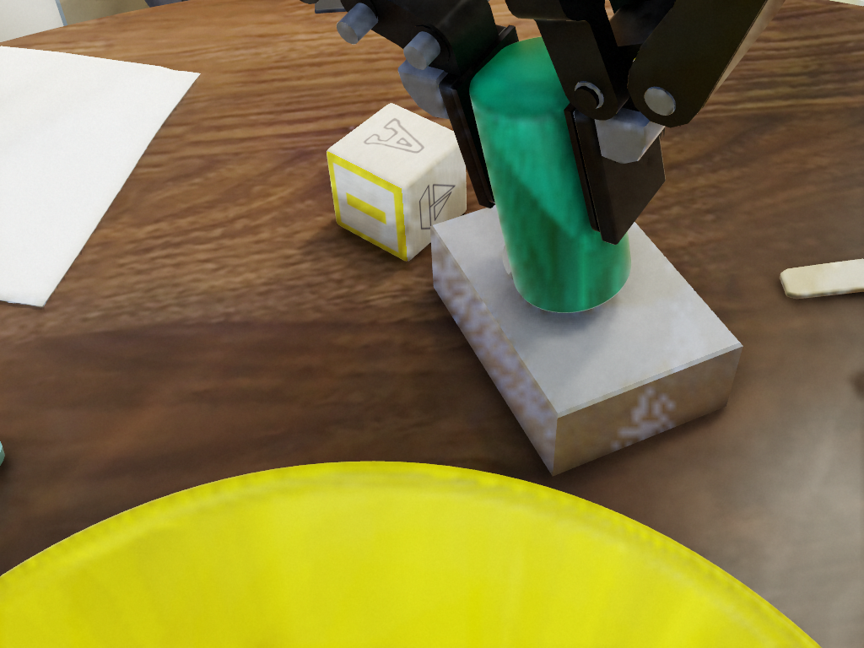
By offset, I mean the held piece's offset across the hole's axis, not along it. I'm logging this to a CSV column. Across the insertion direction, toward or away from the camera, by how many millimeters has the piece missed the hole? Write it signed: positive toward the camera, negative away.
12.8
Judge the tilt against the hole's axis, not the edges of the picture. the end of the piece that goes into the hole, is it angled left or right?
right
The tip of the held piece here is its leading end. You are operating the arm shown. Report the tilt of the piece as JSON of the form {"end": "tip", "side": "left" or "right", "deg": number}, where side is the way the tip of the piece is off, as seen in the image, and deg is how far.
{"end": "tip", "side": "right", "deg": 10}
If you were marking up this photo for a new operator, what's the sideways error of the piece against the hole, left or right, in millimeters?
Right, 3.2 mm
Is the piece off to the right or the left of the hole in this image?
The right
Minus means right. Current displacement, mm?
-3.2 mm
